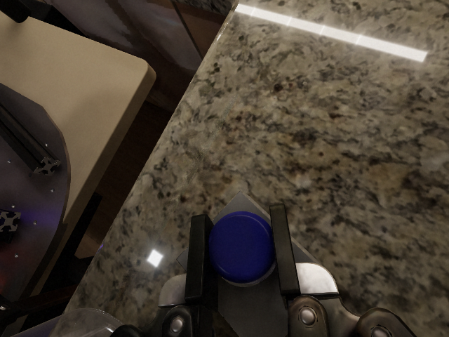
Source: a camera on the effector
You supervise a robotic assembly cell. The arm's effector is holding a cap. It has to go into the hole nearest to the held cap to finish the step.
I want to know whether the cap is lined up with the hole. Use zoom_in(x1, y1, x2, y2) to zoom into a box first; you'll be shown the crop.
zoom_in(190, 190, 310, 310)
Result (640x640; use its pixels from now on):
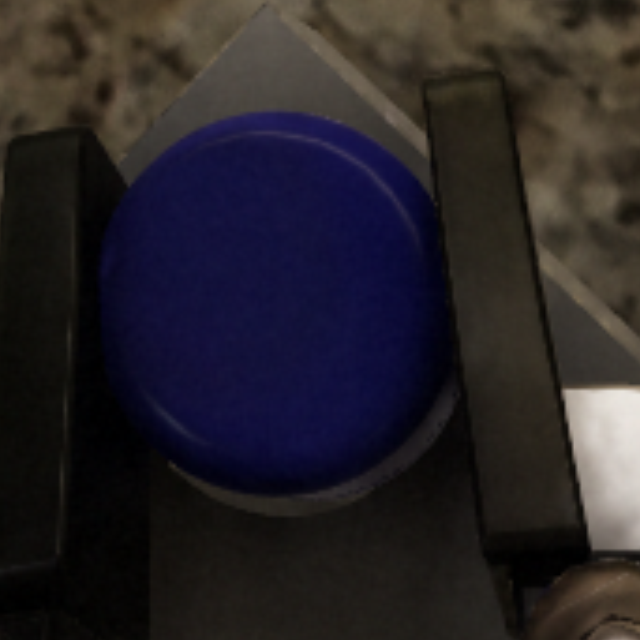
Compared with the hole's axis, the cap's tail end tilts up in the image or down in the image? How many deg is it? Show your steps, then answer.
Leading end at (306, 324)
20 mm back along its center line: (268, 289)
If it were straight, that would be at (268, 355)
The difference has a component of 64.7 px up in the image
At about 13.14 px/mm, that's 64.7 / 13.14 = 4.9 mm
Its tail end leans asin(4.9 / 20) = 14° that way, so its leading end points down in the image
Answer: Up, 14 degrees
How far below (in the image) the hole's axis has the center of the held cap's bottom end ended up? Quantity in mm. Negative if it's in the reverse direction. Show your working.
Leading end at (306, 324), hole at (275, 338)
Gap along the axis ≈ 7.1 mm
Pushed straight in, it lands at (317, 316)
Its miss has a component of 23.3 px up in the image
Scale that way ≈ 10.59 px/mm
Offset = 23.3 / 10.59 = 2.2 mm
Answer: -2.2
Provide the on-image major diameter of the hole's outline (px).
349 px
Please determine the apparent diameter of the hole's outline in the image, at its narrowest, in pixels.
321 px
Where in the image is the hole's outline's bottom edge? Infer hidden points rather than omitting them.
(277, 516)
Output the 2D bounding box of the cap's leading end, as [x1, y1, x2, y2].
[152, 166, 469, 501]
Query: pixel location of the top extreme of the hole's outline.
(272, 169)
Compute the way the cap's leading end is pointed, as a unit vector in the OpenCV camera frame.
[0.24, 0.44, 0.87]
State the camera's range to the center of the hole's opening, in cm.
13.7 cm
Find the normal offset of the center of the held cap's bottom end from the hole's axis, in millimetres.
4.8 mm
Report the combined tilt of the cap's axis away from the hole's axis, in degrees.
14 degrees
